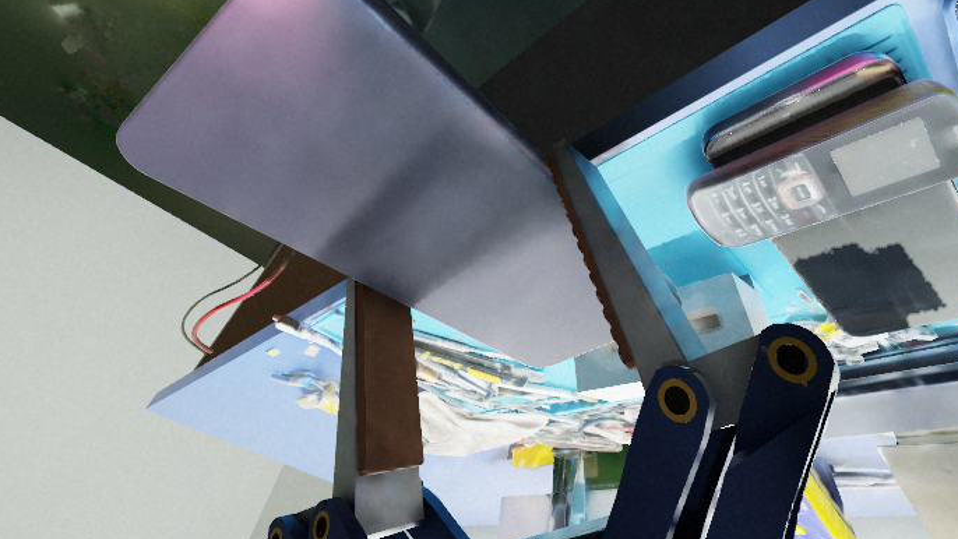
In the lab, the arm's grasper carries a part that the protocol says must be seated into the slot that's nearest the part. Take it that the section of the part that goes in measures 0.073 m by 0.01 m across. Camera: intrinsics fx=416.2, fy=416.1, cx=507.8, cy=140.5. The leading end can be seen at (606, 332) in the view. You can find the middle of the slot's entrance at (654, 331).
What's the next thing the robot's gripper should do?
Swing the part's back end 7° toward the bottom of the picture, pivoting on its leading end. Twist it 9° clockwise, as seen from its back end. Shift the part 9.2 mm toward the top of the picture and 21.6 mm to the far side. Then guide it straight in.
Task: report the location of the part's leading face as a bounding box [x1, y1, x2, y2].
[546, 296, 676, 366]
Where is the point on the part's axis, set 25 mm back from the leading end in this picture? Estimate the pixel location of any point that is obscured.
(574, 311)
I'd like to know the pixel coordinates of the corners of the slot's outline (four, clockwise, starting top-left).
(597, 335), (715, 305), (722, 327), (600, 354)
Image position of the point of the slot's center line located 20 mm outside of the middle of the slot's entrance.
(636, 323)
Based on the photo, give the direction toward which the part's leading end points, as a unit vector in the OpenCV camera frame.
[0.62, 0.58, 0.52]
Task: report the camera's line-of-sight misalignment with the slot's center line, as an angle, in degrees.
29
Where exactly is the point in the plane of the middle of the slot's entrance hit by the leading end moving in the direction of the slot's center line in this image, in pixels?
(686, 364)
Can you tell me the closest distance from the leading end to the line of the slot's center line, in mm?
23.5
